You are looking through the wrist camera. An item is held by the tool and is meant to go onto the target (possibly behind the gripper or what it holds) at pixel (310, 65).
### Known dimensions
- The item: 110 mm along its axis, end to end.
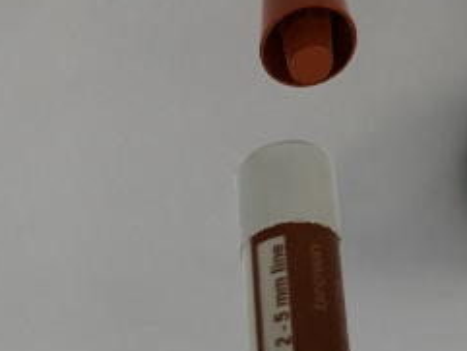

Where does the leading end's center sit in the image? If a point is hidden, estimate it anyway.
[283, 170]
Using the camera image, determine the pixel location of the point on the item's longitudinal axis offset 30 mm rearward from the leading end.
[296, 316]
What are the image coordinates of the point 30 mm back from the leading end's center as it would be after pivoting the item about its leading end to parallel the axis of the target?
[298, 299]
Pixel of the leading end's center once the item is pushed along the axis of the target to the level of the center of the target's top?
[273, 74]
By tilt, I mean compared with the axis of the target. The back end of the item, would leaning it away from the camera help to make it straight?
No
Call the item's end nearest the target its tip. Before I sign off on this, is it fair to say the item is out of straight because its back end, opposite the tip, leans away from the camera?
Yes
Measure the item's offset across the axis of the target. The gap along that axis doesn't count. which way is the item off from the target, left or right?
left
